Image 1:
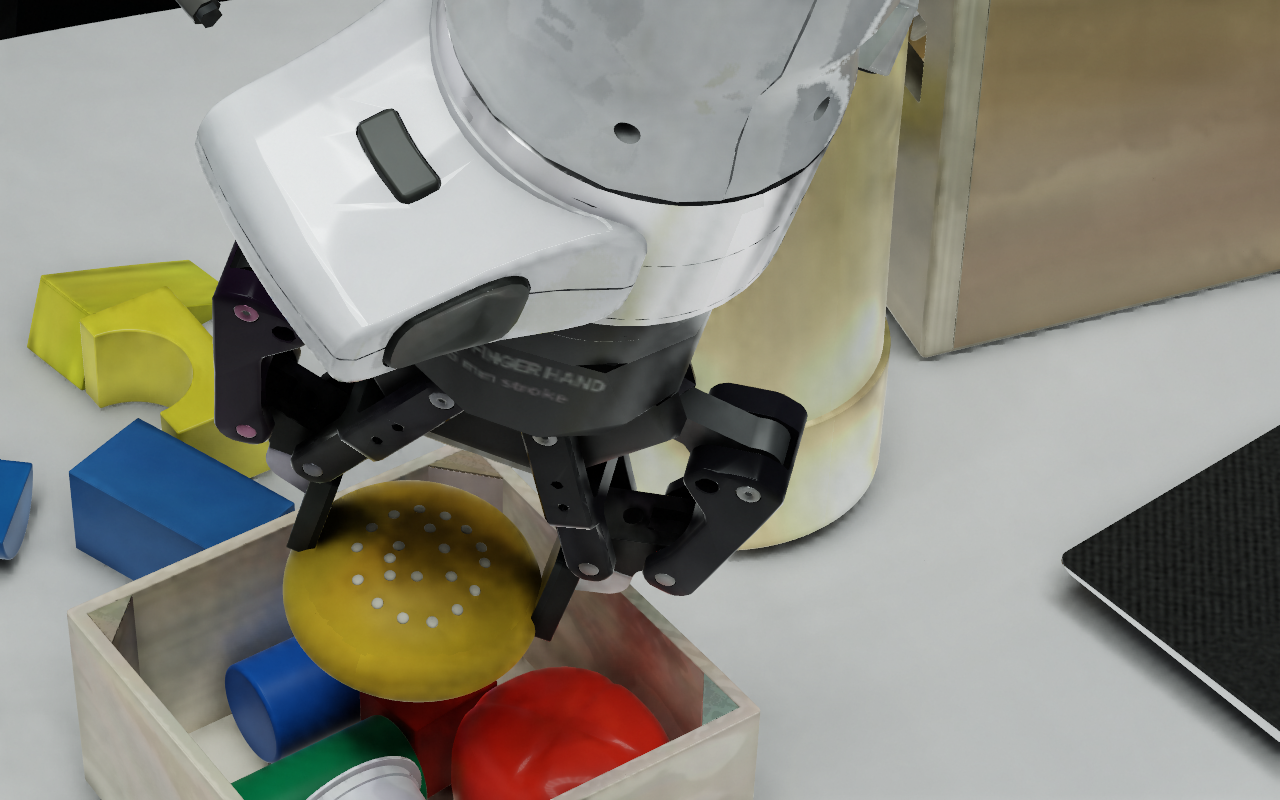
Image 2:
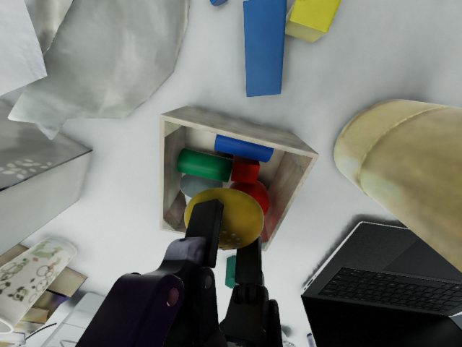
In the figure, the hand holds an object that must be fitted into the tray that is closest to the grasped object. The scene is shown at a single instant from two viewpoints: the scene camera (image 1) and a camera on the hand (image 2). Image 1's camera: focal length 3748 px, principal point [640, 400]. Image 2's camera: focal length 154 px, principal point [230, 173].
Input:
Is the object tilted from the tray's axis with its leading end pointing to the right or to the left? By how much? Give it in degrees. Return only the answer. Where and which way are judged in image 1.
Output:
Left, 5°
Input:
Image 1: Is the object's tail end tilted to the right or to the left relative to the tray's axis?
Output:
Right
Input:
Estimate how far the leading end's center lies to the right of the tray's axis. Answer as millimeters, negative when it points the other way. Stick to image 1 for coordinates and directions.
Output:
1
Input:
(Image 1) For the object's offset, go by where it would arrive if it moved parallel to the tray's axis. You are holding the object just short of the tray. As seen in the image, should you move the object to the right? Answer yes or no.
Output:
No
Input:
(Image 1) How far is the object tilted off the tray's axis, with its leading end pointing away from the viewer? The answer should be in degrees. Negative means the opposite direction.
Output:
6
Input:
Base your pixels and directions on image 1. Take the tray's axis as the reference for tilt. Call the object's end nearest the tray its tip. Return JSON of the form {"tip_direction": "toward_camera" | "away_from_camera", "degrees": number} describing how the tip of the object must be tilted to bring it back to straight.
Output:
{"tip_direction": "toward_camera", "degrees": 6}
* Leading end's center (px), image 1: [411, 604]
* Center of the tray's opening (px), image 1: [409, 660]
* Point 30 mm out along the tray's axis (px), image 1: [408, 576]
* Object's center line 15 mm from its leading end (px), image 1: [416, 566]
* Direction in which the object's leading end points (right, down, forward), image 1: [-0.12, 0.68, 0.73]
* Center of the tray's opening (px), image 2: [225, 199]
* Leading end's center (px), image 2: [224, 214]
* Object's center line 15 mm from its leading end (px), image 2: [222, 230]
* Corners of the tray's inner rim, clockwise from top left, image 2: [164, 120], [314, 157], [263, 248], [162, 228]
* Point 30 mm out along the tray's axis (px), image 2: [222, 223]
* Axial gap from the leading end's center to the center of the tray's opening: 20 mm
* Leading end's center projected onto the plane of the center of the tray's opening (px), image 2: [226, 199]
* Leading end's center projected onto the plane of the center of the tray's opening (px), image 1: [412, 659]
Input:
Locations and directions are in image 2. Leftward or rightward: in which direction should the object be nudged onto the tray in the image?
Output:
Leftward
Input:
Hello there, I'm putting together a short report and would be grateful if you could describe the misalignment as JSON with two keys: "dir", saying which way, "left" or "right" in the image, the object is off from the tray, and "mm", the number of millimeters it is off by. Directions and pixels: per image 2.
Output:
{"dir": "right", "mm": 1}
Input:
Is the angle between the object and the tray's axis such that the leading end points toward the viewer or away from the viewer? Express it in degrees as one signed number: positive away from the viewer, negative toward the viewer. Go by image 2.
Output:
-8
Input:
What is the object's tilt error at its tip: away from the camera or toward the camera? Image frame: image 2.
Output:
The tip is off by 8° toward the camera.
